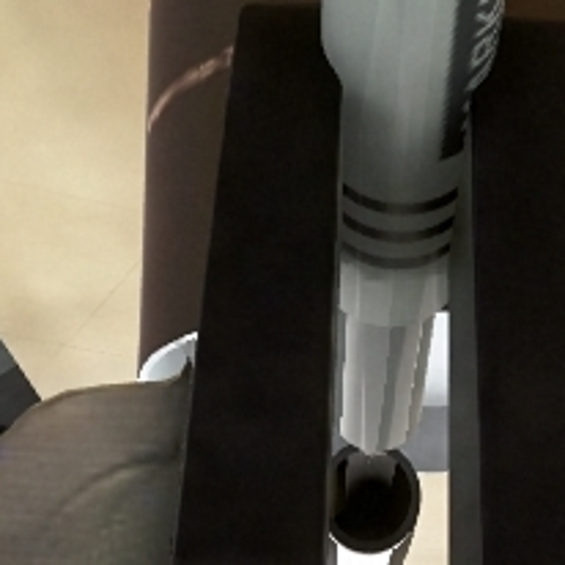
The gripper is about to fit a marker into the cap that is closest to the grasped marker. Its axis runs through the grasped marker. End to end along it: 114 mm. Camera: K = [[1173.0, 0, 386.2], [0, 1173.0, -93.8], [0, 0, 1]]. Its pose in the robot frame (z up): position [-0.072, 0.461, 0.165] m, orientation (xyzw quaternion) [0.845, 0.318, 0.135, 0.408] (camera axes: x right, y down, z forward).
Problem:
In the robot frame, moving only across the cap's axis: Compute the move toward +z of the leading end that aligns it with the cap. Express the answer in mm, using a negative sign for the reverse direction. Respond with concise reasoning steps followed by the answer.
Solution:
Move to the right ≈ 0.7 mm, along [0.79, 0.61, -0.03]
Move toward the bottom of the picture ≈ -0.2 mm, along [0.02, 0.03, 1.00]
z: 0.7 × -0.03 + -0.2 × 1.0 = -0.2 mm
=> -0.2
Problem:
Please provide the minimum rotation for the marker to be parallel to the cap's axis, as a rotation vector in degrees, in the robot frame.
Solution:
[7, 5, 0]
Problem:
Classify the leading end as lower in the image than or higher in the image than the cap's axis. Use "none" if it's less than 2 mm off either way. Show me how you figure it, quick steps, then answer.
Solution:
Leading end at (376, 406), cap at (369, 494)
Gap along the axis ≈ 35.4 mm
Pushed straight in, it lands at (363, 496)
Its miss has a component of 2.2 px toward the bottom of the picture
Scale that way ≈ 8.9 px/mm
Offset = 2.2 / 8.9 = 0.2 mm
=> none
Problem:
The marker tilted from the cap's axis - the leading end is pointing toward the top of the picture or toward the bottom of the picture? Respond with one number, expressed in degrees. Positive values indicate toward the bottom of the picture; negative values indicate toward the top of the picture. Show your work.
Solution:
Leading end at (376, 406)
50 mm back along its center line: (405, 77)
If it were straight, that would be at (408, 172)
The difference has a component of 98.7 px toward the top of the picture
At about 12.91 px/mm, that's 98.7 / 12.91 = 7.6 mm
Its tail end leans asin(7.6 / 50) = 9° that way, so its leading end points toward the bottom of the picture
=> 9
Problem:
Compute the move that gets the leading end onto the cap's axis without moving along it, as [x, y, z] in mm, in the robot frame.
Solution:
[0.5, 0.4, -0.3]
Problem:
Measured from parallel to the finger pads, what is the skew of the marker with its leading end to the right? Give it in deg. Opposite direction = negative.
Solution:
0
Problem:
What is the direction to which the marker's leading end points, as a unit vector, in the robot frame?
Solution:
[0.61, -0.78, 0.16]
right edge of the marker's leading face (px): (421, 407)
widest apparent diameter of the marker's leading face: 90 px
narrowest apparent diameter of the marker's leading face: 87 px
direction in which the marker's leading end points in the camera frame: [-0.05, 0.75, 0.66]
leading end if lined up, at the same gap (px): (382, 404)
